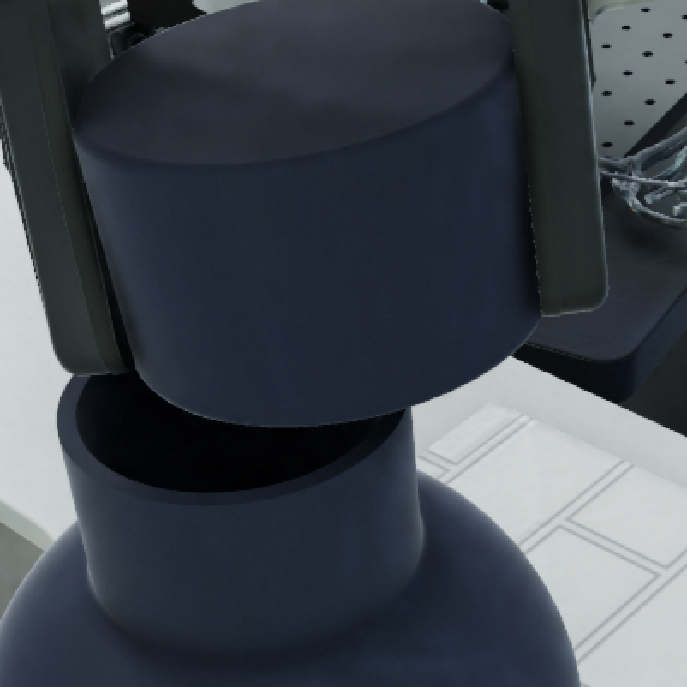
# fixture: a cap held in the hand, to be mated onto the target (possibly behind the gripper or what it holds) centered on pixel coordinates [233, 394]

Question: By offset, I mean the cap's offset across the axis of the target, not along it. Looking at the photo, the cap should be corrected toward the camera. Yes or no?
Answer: Yes
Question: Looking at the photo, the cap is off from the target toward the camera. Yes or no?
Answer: No
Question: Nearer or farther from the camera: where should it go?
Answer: nearer
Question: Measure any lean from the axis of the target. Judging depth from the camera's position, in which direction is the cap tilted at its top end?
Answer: Away from the camera's position
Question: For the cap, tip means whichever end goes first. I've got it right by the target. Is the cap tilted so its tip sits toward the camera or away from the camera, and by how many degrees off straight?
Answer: Tip toward the camera, 4°
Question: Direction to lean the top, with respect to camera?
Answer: Toward the camera.
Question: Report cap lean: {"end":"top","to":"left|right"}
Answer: {"end":"top","to":"left"}
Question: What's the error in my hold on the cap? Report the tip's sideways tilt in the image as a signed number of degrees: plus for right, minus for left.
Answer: 4°
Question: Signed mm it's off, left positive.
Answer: -11.9 mm
